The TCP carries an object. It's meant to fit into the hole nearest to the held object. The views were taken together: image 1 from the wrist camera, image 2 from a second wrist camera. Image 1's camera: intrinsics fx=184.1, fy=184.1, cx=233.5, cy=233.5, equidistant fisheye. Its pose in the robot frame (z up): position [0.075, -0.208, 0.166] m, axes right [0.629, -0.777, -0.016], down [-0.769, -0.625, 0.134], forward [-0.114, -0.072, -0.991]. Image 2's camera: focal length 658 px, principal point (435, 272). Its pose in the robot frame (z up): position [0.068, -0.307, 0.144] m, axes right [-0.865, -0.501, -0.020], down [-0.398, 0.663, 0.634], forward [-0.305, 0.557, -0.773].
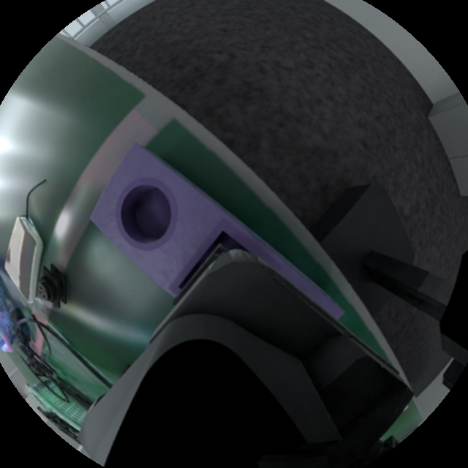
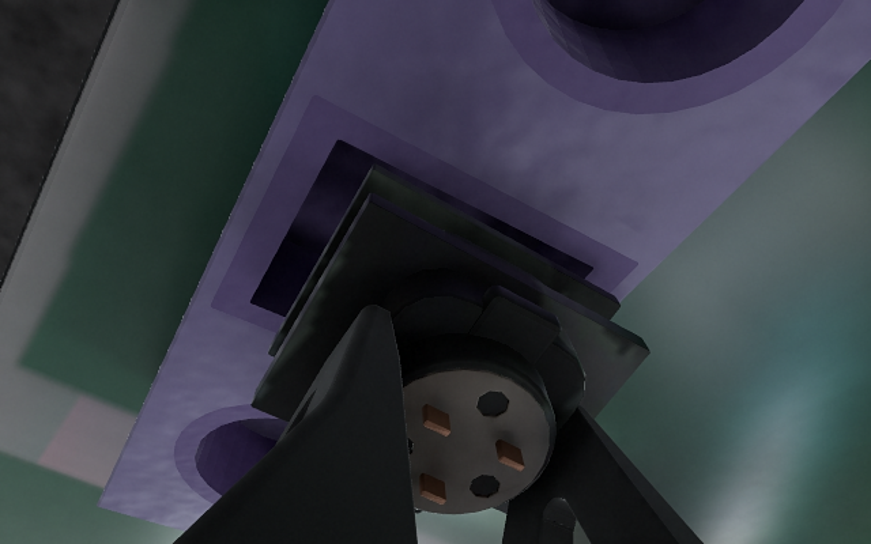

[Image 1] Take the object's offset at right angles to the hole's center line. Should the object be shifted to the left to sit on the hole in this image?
No

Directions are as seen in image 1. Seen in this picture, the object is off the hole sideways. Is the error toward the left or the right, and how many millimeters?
Toward the left, 1 mm

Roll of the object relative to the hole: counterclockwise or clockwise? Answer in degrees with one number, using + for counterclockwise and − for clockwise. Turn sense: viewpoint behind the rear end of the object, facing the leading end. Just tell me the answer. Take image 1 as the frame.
-1

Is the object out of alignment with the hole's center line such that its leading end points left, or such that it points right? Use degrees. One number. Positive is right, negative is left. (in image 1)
-14

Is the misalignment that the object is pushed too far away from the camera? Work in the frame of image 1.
Yes

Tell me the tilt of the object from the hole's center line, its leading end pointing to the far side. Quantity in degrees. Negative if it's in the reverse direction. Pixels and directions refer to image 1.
-3
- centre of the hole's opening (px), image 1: (223, 279)
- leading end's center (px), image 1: (218, 290)
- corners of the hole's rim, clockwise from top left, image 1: (222, 230), (271, 269), (223, 319), (178, 286)
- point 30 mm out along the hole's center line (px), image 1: (219, 298)
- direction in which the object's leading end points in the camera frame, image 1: [-0.21, -0.24, 0.95]
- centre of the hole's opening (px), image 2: (416, 285)
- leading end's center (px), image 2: (442, 320)
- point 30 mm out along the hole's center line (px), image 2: (409, 406)
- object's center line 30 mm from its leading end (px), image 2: (455, 420)
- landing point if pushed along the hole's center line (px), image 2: (443, 292)
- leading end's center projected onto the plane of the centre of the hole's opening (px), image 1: (219, 285)

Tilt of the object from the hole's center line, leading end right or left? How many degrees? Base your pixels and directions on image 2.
left, 4°

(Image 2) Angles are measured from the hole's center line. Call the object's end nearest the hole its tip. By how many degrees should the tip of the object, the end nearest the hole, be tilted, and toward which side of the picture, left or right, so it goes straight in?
4° to the right
